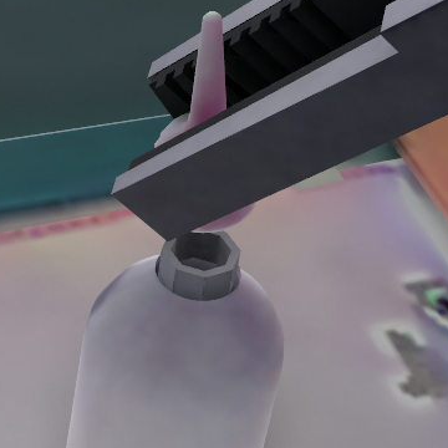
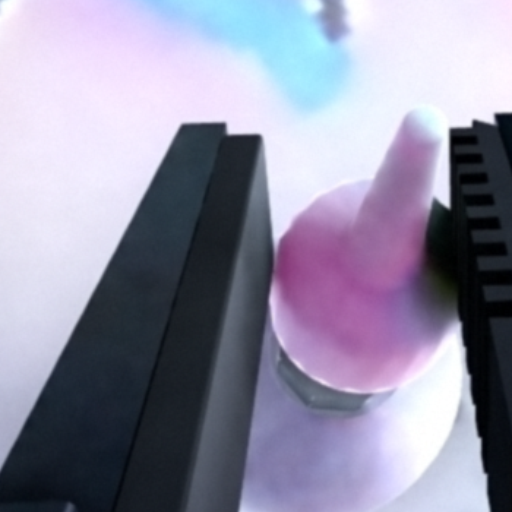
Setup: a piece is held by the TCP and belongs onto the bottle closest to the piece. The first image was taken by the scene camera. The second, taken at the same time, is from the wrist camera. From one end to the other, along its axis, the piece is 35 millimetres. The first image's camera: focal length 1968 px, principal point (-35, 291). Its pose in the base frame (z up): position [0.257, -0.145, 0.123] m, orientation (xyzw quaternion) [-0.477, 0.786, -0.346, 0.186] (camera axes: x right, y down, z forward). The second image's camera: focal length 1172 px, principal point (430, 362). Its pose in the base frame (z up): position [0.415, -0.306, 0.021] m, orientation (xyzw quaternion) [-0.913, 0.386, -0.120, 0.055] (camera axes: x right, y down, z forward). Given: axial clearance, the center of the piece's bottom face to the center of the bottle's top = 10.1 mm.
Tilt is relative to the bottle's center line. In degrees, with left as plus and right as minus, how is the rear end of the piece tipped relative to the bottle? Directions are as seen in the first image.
+5°
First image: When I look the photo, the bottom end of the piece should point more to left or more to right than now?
left
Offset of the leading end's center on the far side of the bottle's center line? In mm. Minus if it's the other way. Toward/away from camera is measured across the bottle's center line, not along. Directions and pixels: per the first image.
0.8
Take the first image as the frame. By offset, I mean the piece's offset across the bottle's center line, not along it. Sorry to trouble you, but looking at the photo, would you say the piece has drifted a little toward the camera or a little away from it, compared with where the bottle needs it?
away
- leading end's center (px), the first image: (204, 199)
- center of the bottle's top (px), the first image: (201, 250)
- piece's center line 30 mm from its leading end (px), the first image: (209, 44)
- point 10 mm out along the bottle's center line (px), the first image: (208, 203)
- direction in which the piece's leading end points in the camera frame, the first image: [0.06, 0.73, 0.68]
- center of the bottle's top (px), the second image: (342, 339)
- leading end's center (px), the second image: (361, 306)
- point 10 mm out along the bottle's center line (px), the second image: (354, 316)
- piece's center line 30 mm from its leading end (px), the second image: (407, 155)
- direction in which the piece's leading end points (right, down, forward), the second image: [-0.15, 0.28, 0.95]
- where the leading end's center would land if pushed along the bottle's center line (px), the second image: (349, 331)
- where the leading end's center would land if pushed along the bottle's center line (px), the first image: (196, 246)
